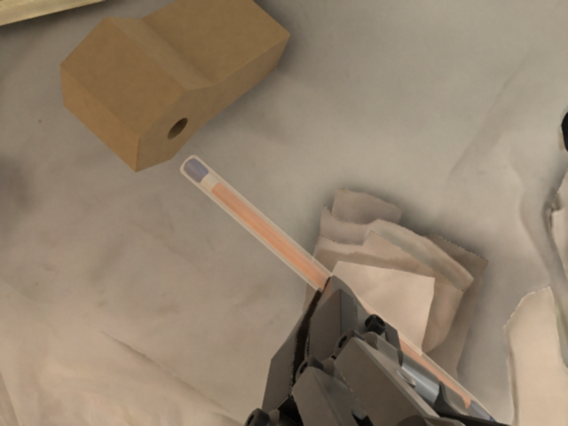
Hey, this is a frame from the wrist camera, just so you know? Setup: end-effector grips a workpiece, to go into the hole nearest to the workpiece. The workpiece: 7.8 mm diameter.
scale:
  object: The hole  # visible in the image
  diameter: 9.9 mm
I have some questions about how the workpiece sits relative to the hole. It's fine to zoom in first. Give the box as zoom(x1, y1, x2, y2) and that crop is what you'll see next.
zoom(90, 80, 250, 240)
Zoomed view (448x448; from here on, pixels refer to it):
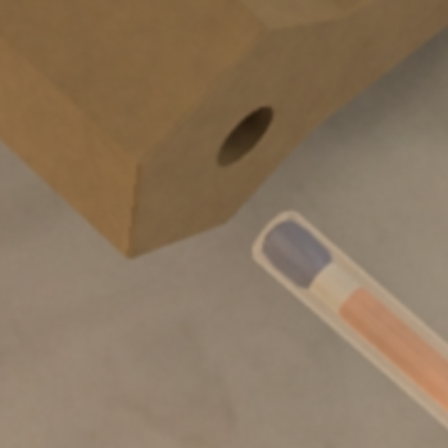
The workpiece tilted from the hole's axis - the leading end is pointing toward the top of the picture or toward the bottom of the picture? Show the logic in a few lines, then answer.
Leading end at (270, 231)
20 mm back along its center line: (391, 337)
If it were straight, that would be at (388, 340)
The difference has a component of 4.6 px toward the top of the picture
At about 8.16 px/mm, that's 4.6 / 8.16 = 0.6 mm
Its rear end leans asin(0.6 / 20) = 2° that way, so its leading end points toward the bottom of the picture
Answer: down
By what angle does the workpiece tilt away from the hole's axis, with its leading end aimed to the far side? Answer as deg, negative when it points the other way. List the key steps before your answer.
Leading end at (270, 231)
20 mm back along its center line: (391, 337)
If it were straight, that would be at (388, 340)
The difference has a component of 0.4 px to the far side
At about 1.38 px/mm, that's 0.4 / 1.38 = 0.3 mm
Its rear end leans asin(0.3 / 20) = 1° that way, so its leading end points to the near side
Answer: -1
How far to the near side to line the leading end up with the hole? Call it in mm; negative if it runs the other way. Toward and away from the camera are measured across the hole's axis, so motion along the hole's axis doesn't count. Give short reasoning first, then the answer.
Leading end at (270, 231), hole at (245, 136)
Gap along the axis ≈ 11.1 mm
Pushed straight in, it lands at (206, 171)
Its miss has a component of 4.5 px to the near side
Scale that way ≈ 2.75 px/mm
Offset = 4.5 / 2.75 = 1.6 mm
Answer: -1.6
